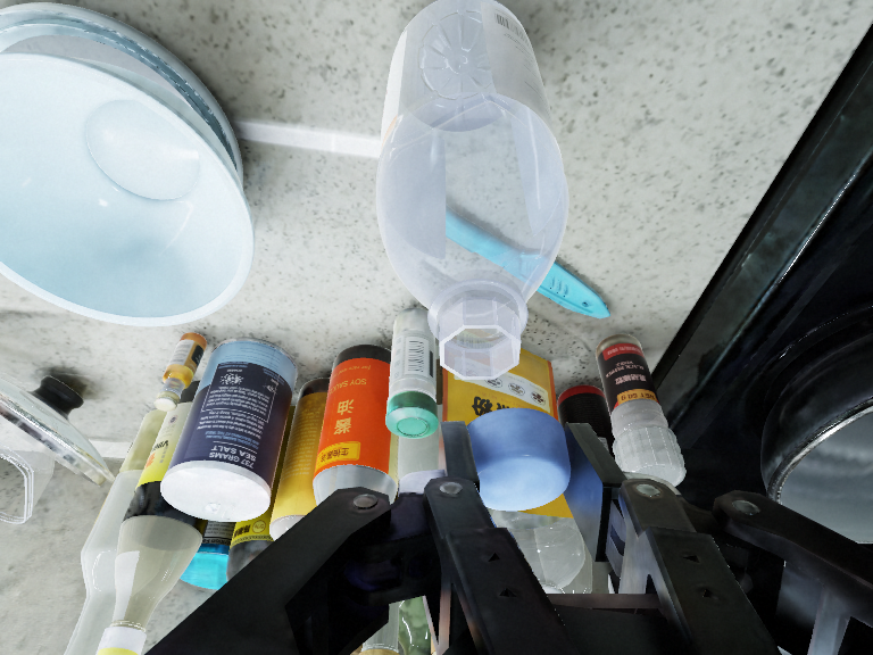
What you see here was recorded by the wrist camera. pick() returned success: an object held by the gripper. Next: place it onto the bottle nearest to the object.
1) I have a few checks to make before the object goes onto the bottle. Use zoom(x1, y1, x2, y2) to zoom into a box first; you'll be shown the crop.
zoom(400, 280, 630, 510)
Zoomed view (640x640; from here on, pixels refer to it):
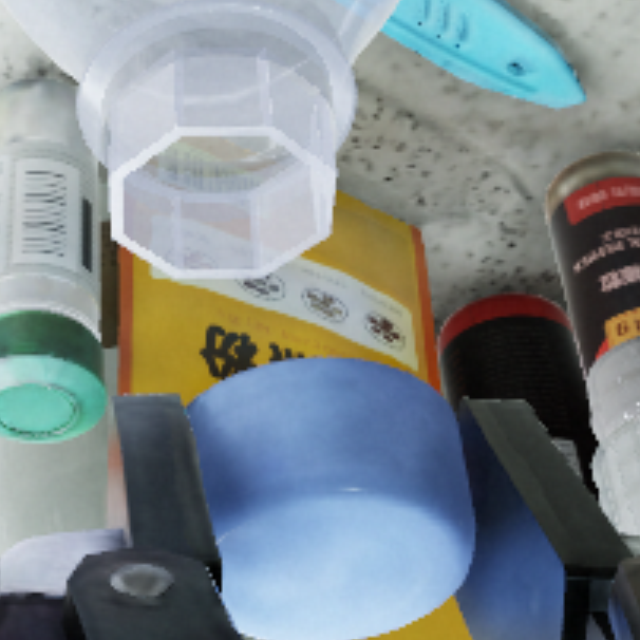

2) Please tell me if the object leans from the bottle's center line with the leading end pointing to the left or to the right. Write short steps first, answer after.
Leading end at (309, 448)
10 mm back along its center line: (320, 528)
If it were straight, that would be at (317, 530)
The difference has a component of 3.0 px to the right
At about 9.7 px/mm, that's 3.0 / 9.7 = 0.3 mm
Its tail end leans asin(0.3 / 10) = 2° that way, so its leading end points to the left
So: Left

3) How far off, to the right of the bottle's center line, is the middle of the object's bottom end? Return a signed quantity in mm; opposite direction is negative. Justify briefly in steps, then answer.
Leading end at (309, 448), bottle at (221, 205)
Gap along the axis ≈ 22.1 mm
Pushed straight on, it lands at (293, 291)
Its miss has a component of 64.5 px to the right
Scale that way ≈ 8.74 px/mm
Offset = 64.5 / 8.74 = 7.4 mm
So: 7.4

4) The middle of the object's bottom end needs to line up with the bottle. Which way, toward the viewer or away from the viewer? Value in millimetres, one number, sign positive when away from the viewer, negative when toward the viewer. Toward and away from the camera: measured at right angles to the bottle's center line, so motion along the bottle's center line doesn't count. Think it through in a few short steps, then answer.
Leading end at (309, 448), bottle at (221, 205)
Gap along the axis ≈ 22.1 mm
Pushed straight on, it lands at (293, 291)
Its miss has a component of 90.2 px away from the viewer
Scale that way ≈ 5.72 px/mm
Offset = 90.2 / 5.72 = 15.8 mm
So: -15.8

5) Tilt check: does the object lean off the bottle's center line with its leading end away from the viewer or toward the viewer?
Away

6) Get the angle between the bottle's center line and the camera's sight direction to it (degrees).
47

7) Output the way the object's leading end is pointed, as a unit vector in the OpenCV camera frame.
[-0.02, -0.68, 0.73]
